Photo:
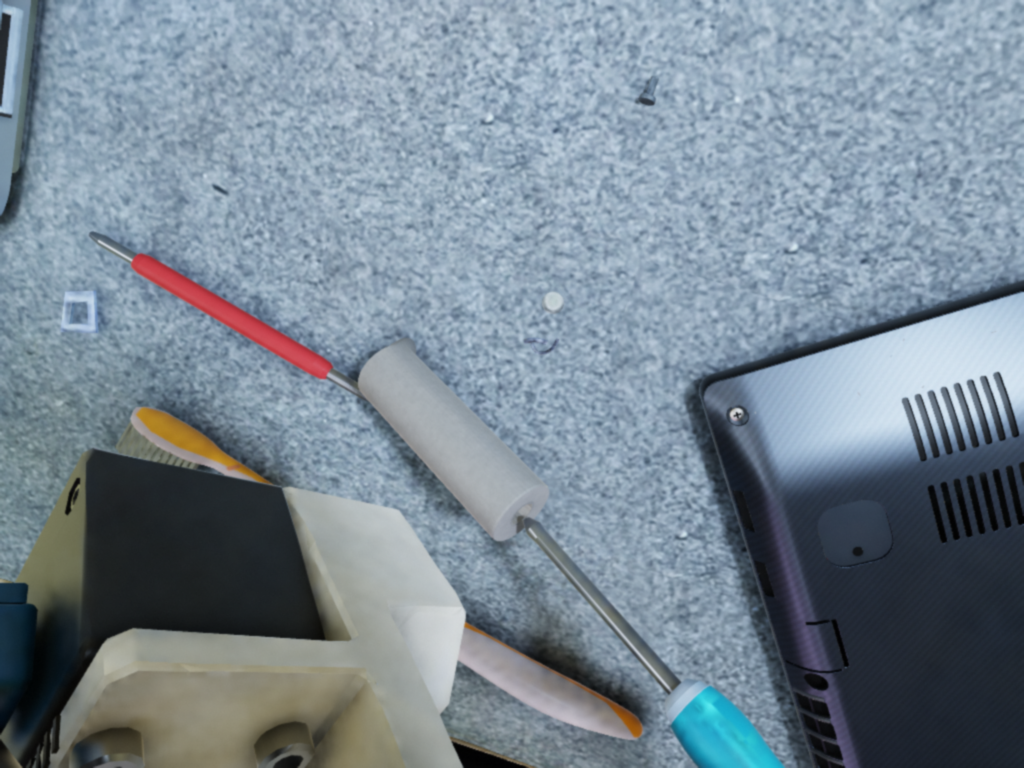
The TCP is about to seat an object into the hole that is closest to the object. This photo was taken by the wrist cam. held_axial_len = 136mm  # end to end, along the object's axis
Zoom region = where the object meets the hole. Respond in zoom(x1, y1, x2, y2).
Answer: zoom(480, 450, 630, 600)
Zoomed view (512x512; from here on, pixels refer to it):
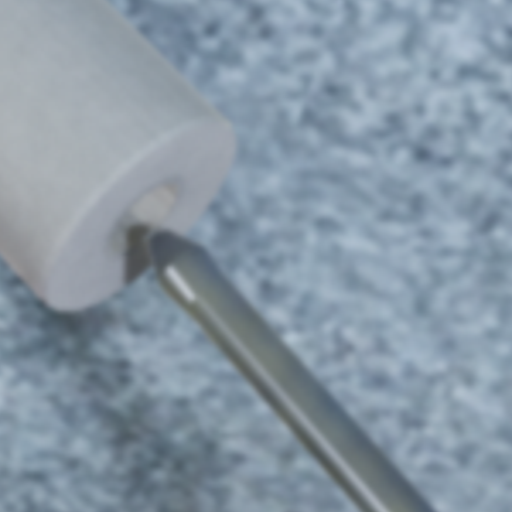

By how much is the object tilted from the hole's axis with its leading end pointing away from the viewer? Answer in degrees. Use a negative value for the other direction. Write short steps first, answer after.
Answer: Leading end at (157, 239)
20 mm back along its center line: (339, 439)
If it were straight, that would be at (349, 440)
The difference has a component of 6.2 px toward the viewer
At about 3.37 px/mm, that's 6.2 / 3.37 = 1.8 mm
Its back end leans asin(1.8 / 20) = 5° that way, so its leading end points away from the viewer
=> 5
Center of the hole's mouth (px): (143, 218)
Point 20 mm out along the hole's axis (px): (332, 416)
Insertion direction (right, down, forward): [-0.65, -0.60, 0.47]
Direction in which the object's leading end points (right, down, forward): [-0.61, -0.57, 0.55]
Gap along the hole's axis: 2.1 mm
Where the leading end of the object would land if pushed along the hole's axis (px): (138, 219)
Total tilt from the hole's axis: 5°
